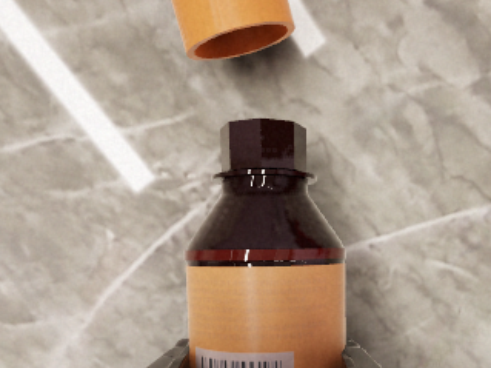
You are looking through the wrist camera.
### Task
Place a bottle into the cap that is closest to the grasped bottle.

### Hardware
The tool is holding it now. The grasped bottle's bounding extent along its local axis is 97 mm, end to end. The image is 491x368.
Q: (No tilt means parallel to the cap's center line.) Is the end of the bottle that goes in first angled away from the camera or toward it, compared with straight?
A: away
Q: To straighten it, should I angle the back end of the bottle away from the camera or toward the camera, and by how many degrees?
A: Away from the camera, 10 degrees
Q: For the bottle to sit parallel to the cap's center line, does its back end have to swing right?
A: yes
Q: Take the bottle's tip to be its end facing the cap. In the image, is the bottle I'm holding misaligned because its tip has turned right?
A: Yes
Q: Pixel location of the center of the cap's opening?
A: (241, 42)
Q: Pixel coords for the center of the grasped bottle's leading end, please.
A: (263, 128)
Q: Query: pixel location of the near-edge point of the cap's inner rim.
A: (237, 29)
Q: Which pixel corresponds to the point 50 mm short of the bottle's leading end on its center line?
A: (267, 312)
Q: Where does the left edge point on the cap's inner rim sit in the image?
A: (194, 54)
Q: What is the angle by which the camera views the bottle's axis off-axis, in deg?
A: 76°
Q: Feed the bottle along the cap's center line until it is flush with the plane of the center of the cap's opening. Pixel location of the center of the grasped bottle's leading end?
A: (240, 44)
